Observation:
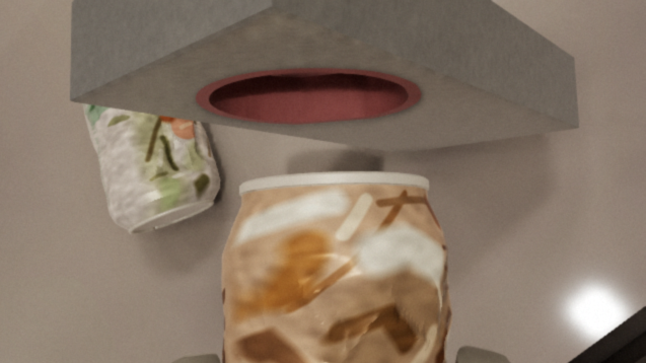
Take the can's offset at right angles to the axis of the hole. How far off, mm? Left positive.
-7 mm
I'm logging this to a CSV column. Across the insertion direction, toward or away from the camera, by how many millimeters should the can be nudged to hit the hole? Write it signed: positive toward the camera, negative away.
-16
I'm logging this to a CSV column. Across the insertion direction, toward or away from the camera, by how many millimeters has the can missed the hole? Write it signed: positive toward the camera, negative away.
16
